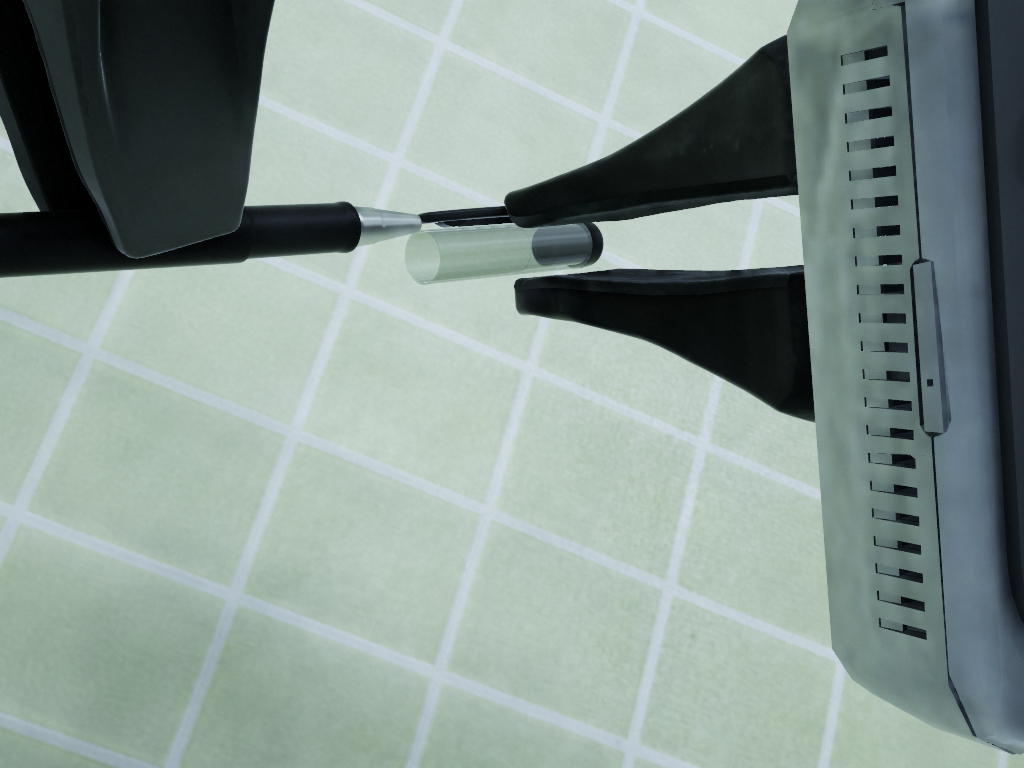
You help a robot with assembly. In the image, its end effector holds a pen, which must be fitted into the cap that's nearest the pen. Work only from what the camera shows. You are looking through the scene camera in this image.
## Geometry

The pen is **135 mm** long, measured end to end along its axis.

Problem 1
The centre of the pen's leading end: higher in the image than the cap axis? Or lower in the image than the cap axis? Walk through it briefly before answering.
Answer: Leading end at [416, 223], cap at [422, 257]
Gap along the axis ≈ 5.3 mm
Pushed straight in, it lands at [439, 221]
Its miss has a component of 34.0 px up in the image
Scale that way ≈ 5.72 px/mm
Offset = 34.0 / 5.72 = 5.9 mm
So: higher
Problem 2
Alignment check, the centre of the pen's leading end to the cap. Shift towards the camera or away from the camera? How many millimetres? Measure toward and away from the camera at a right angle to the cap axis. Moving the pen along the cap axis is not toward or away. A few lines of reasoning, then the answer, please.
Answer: Leading end at [416, 223], cap at [422, 257]
Gap along the axis ≈ 5.3 mm
Pushed straight in, it lands at [439, 221]
Its miss has a component of 20.0 px towards the camera
Scale that way ≈ 3.77 px/mm
Offset = 20.0 / 3.77 = 5.3 mm
So: away, 5.3 mm
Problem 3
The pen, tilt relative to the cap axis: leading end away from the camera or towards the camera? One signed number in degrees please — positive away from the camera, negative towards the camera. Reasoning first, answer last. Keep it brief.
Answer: If it were straight, the pen would be seen about 49° from end-on
It's seen about 49° from end-on
Its rear end leans 49 - 49 = 0°
So: 0
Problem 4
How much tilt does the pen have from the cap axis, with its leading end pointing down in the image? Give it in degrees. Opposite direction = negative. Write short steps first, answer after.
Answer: Leading end at [416, 223]
50 mm back along its center line: [162, 236]
If it were straight, that would be at [164, 239]
The difference has a component of 3.1 px up in the image
At about 6.72 px/mm, that's 3.1 / 6.72 = 0.5 mm
Its rear end leans asin(0.5 / 50) = 1° that way, so its leading end points down in the image
So: 1
